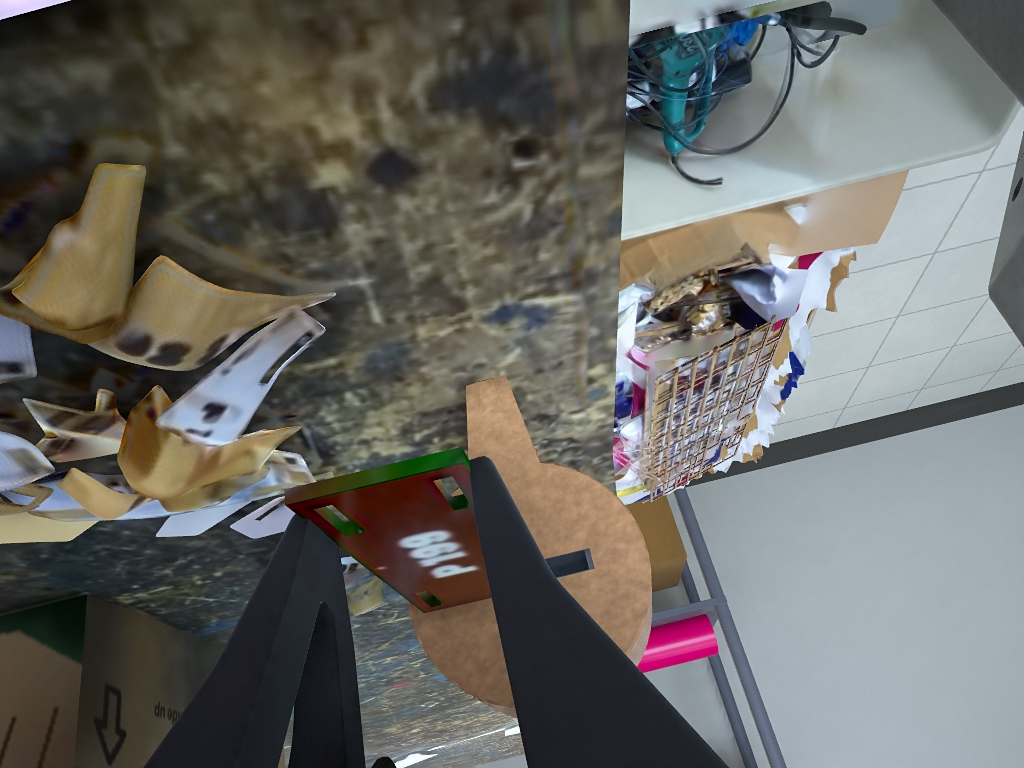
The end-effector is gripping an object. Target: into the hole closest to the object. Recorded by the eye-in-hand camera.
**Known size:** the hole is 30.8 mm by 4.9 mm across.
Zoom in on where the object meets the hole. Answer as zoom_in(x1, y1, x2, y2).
zoom_in(300, 390, 640, 730)
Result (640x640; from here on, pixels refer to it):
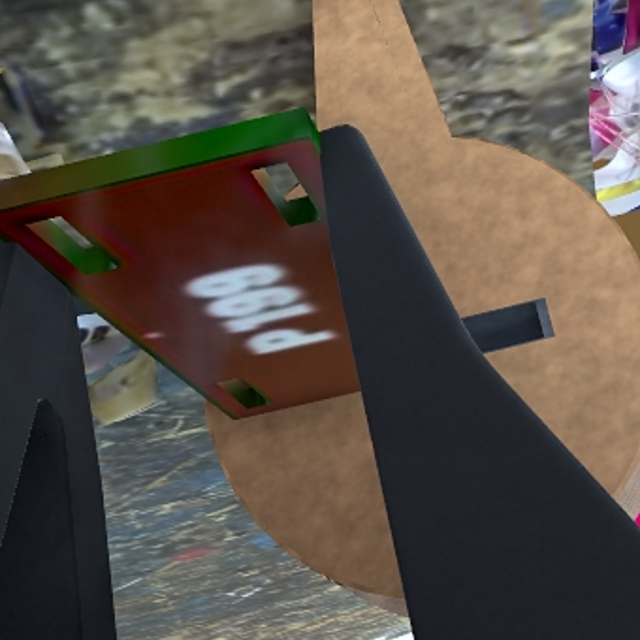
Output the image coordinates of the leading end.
[337, 386]
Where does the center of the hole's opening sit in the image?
[425, 347]
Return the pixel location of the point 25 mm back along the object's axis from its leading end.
[293, 336]
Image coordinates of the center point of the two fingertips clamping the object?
[190, 216]
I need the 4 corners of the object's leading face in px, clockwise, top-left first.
[231, 400], [441, 352], [445, 372], [233, 420]
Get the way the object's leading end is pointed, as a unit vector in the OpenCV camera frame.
[0.17, 0.47, 0.86]
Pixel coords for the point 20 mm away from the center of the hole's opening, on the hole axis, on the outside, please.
[400, 302]
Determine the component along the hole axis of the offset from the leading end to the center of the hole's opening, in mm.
0 mm
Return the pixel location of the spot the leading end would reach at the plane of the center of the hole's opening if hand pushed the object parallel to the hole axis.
[337, 386]
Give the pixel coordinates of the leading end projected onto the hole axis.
[425, 347]
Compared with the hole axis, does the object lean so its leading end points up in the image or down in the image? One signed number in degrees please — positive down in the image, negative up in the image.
-1
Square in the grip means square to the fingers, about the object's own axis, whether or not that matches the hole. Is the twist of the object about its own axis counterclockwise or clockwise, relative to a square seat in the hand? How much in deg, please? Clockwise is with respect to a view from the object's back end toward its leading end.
Clockwise, 2°
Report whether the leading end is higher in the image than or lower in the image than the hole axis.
Lower
